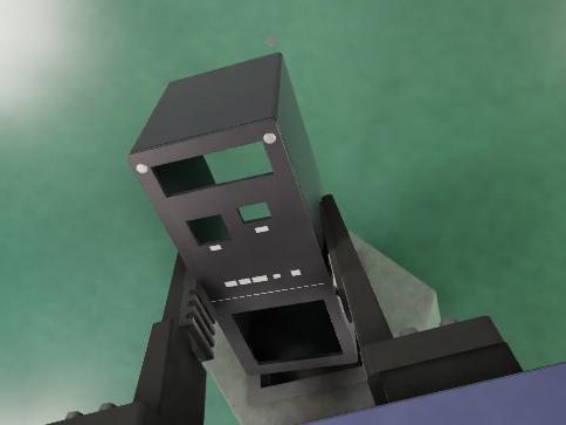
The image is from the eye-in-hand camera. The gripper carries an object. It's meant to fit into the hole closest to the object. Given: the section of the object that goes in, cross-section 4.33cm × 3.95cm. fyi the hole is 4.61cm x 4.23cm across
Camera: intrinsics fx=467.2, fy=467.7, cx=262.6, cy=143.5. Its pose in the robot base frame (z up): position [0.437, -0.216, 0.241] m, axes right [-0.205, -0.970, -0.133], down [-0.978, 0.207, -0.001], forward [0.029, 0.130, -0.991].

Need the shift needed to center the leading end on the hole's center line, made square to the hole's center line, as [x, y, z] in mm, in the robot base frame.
[0.8, -2.7, -1.0]
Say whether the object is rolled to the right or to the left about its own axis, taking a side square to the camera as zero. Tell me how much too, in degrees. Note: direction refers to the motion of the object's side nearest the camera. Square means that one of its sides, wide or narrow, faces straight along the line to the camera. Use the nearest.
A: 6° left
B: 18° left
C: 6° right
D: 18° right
B
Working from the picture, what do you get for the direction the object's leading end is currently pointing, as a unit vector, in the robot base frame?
[-0.85, -0.06, -0.53]
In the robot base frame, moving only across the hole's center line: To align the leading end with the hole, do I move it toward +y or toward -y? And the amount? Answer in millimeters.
-y, 2.7 mm
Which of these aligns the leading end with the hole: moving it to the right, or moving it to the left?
Right
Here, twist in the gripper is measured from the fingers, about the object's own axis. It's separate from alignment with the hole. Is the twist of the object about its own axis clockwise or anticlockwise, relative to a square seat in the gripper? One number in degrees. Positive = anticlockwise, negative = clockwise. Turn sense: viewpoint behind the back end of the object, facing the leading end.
-7
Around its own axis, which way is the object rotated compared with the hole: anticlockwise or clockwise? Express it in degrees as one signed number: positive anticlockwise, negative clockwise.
-6
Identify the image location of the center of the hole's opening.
(310, 319)
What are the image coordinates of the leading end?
(301, 316)
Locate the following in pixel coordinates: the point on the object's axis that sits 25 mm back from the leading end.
(282, 271)
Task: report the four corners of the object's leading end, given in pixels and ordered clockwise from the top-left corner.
(256, 280), (347, 265), (359, 362), (247, 376)
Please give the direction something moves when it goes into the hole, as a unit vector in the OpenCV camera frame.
[0.30, 0.81, 0.51]
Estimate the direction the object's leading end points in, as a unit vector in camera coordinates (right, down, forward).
[0.30, 0.82, 0.49]
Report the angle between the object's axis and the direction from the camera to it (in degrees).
40°
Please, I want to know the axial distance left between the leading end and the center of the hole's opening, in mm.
4.5 mm
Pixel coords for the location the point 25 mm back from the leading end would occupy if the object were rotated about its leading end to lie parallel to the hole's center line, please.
(283, 272)
